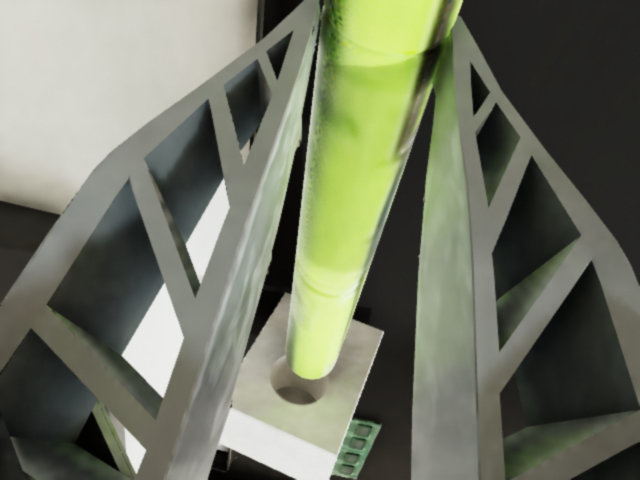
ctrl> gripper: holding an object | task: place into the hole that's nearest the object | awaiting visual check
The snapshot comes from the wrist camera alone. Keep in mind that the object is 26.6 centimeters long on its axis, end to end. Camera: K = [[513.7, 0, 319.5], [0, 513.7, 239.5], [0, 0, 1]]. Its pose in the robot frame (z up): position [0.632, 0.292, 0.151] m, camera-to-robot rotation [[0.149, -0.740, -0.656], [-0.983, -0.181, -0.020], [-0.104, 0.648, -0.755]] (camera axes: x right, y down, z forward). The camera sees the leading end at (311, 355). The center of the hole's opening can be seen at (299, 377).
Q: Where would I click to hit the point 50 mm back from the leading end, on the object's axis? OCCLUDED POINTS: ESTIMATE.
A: (326, 292)

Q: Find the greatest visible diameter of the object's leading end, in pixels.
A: 51 px

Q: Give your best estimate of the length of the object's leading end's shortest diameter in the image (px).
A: 48 px

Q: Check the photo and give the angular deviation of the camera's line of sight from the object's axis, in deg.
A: 21°

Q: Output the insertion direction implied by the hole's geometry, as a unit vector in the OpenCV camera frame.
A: [-0.15, 0.74, 0.66]

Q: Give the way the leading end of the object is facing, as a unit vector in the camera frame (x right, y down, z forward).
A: [-0.10, 0.55, 0.83]

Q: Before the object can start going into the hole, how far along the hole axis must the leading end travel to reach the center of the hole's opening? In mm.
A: 6 mm

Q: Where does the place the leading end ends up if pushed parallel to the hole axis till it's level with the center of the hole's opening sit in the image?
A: (309, 364)

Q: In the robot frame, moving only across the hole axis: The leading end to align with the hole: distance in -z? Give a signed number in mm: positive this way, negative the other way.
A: -6

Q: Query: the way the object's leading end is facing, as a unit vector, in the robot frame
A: [-0.96, -0.02, -0.26]

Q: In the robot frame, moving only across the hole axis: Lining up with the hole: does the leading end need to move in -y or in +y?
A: +y

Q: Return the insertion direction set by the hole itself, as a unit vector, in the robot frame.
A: [-1.00, 0.00, 0.00]

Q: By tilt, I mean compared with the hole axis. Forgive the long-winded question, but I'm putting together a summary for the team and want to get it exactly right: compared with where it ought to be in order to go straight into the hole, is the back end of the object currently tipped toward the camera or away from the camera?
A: Toward

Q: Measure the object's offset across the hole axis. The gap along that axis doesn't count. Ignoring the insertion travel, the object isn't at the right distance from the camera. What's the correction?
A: Bring it closer to the camera.

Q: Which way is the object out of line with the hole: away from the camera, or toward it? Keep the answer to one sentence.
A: It is out of line away from the camera.

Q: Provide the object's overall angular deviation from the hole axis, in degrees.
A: 15°
